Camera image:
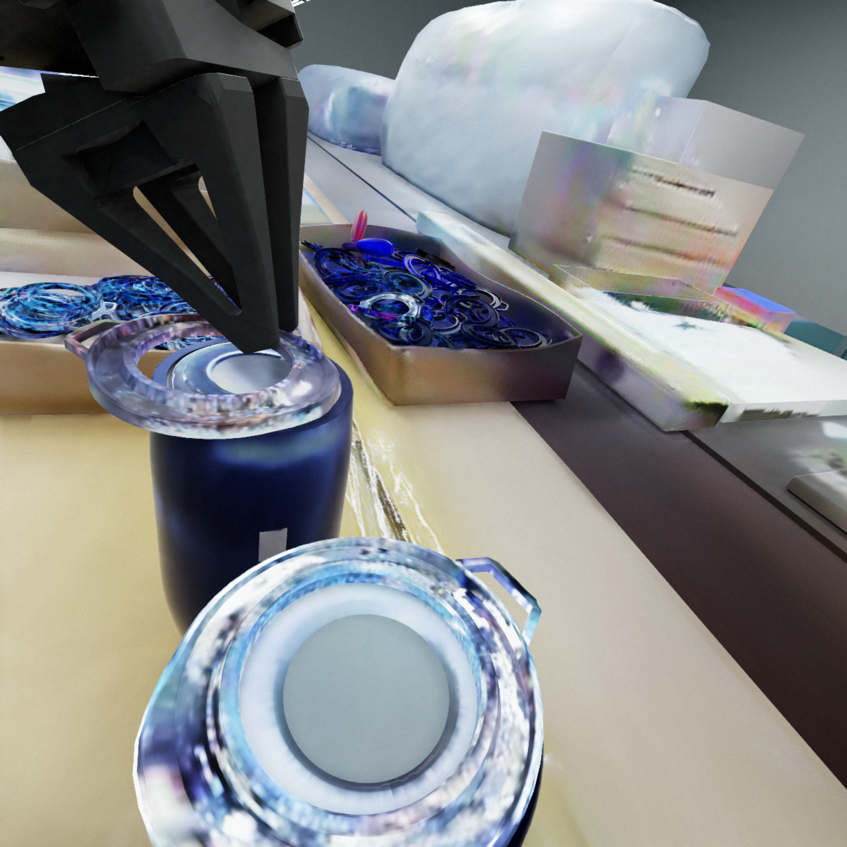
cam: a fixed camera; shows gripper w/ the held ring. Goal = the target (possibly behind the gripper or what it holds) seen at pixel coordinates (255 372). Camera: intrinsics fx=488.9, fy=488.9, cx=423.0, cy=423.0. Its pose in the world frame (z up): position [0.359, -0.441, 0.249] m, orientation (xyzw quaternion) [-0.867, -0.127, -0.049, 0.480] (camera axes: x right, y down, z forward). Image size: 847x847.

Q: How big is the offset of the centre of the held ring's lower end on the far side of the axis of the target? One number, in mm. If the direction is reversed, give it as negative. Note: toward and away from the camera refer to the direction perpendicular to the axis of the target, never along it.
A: -19.3
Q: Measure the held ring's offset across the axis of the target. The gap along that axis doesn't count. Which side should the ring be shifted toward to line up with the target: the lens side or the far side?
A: the far side
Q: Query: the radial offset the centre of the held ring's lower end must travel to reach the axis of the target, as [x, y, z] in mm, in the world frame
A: [3.8, 23.8, 0.0]
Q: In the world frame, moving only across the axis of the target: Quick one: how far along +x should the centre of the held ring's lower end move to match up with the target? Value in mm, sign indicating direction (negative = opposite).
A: 3.8
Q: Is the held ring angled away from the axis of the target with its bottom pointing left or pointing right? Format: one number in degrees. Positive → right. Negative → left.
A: -0.3
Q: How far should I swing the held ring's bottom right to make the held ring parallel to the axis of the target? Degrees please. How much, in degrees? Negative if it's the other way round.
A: 0.3
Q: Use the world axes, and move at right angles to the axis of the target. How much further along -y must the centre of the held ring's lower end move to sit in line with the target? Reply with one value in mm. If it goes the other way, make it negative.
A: -23.8
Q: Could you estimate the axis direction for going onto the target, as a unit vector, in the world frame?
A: [0.00, 0.00, -1.00]
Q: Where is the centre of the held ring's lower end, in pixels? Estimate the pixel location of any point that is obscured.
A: (211, 373)
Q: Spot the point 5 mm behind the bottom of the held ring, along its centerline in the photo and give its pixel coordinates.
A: (211, 359)
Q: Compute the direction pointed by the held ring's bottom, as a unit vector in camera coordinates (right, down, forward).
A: [-0.21, 0.82, 0.53]
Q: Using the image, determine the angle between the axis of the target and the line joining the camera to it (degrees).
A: 60.7
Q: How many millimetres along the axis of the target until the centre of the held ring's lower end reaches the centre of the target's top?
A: 9.8 mm
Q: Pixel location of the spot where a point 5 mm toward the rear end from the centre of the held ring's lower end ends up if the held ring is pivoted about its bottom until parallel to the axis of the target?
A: (211, 359)
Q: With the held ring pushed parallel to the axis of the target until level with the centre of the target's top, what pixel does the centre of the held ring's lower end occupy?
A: (212, 399)
